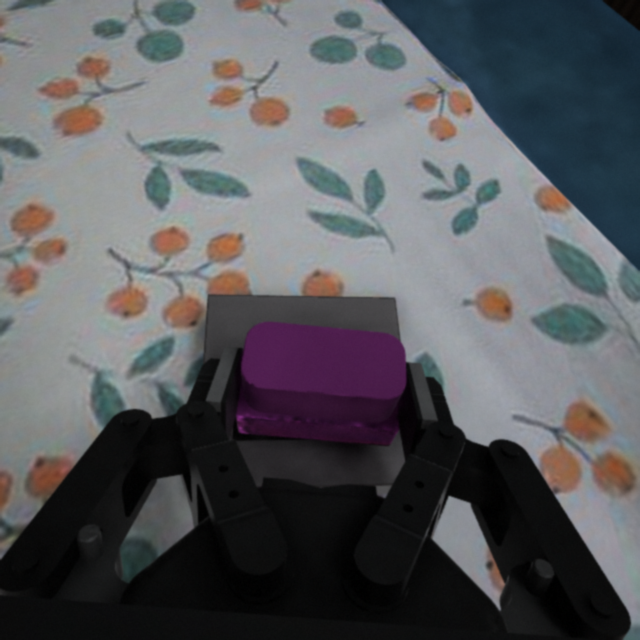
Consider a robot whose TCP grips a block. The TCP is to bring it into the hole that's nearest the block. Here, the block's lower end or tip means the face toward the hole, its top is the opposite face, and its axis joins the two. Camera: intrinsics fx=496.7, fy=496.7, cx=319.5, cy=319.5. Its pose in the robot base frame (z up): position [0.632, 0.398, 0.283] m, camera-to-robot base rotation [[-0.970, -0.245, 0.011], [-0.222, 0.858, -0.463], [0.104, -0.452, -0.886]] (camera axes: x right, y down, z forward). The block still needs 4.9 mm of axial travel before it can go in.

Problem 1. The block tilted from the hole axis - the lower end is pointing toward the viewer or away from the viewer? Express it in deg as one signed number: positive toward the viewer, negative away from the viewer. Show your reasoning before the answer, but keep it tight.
If it were straight, the block would be seen about 18° from end-on
It's seen about 24° from end-on
Its top leans 24 - 18 = 6° away from the viewer, so its lower end points toward the viewer
Final answer: 6
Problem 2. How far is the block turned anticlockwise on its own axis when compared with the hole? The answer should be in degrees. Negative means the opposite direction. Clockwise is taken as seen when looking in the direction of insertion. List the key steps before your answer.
Across its lower end, its midline runs from (243, 397) to (389, 410)
Matched to the hole, that would run from (242, 405) to (389, 403)
So it's rolled about 7° clockwise
Final answer: -7
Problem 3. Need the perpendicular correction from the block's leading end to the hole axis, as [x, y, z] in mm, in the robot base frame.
[4.3, -2.1, 0.0]
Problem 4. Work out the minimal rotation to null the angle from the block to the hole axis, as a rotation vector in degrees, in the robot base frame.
[-6, -3, 0]
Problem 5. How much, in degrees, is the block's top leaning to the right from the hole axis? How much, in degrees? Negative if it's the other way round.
-3
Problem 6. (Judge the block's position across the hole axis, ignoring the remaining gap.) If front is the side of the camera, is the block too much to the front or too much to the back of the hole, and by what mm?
Too much to the front, 1.9 mm.
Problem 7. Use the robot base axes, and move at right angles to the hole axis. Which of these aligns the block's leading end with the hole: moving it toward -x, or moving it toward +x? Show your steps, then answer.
Move to the right ≈ -4.3 mm, along [-1.00, 0.05, 0.00]
Move away from the viewer ≈ 1.9 mm, along [-0.05, -1.00, 0.00]
x: -4.3 × -1.0 + 1.9 × -0.05 = 4.2 mm
Final answer: +x
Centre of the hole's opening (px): (307, 400)
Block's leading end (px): (317, 404)
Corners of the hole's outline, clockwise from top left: (233, 364), (377, 364), (384, 438), (230, 440)
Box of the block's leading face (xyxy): [237, 364, 390, 446]
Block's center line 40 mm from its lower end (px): (324, 360)
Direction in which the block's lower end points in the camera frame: [-0.08, 0.54, 0.84]
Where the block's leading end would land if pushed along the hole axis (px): (315, 407)
